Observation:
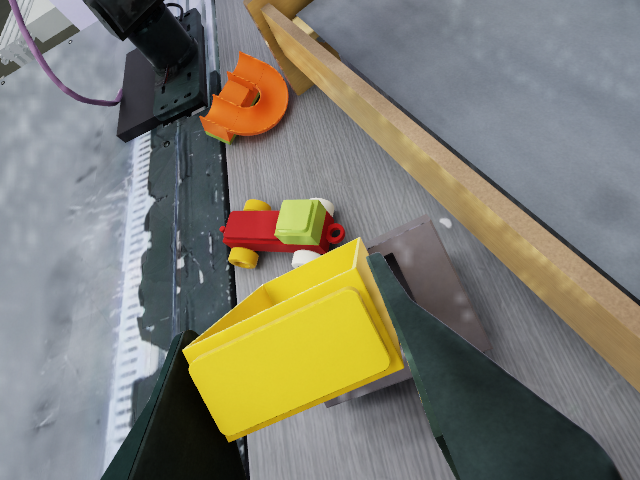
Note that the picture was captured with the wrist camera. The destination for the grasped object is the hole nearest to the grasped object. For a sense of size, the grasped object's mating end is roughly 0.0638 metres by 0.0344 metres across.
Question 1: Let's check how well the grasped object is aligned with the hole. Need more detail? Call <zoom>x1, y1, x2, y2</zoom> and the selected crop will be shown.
<zoom>160, 160, 480, 480</zoom>
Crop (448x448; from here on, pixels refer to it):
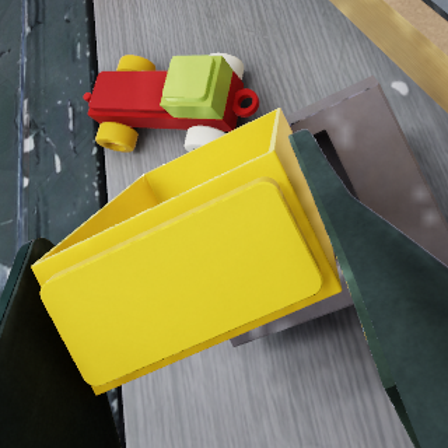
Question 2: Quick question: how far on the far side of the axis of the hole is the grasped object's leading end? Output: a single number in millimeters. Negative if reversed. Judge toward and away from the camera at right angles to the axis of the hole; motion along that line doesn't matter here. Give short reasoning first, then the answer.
Leading end at (228, 179), hole at (272, 201)
Gap along the axis ≈ 12.0 mm
Pushed straight in, it lands at (232, 170)
Its miss has a component of 15.3 px towards the camera
Scale that way ≈ 2.21 px/mm
Offset = 15.3 / 2.21 = 6.9 mm
Answer: -6.9
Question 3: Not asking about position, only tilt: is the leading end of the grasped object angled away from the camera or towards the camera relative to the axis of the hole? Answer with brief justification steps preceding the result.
If it were straight, the grasped object would be seen about 21° from end-on
It's seen about 14° from end-on
Its rear end leans 21 - 14 = 7° towards the camera, so its leading end points away from the camera
Answer: away
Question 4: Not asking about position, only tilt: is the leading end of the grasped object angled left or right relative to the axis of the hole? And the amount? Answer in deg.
left, 1°
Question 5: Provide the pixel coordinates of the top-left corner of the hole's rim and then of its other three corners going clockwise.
(183, 193), (325, 129), (365, 210), (223, 268)
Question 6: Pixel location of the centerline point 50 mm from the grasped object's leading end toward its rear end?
(210, 216)
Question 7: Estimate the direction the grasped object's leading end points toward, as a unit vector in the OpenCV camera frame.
[0.12, -0.10, 0.99]
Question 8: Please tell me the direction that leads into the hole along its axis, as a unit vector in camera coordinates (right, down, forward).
[0.17, -0.20, 0.97]
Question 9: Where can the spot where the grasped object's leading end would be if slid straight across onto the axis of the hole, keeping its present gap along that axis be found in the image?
(269, 212)
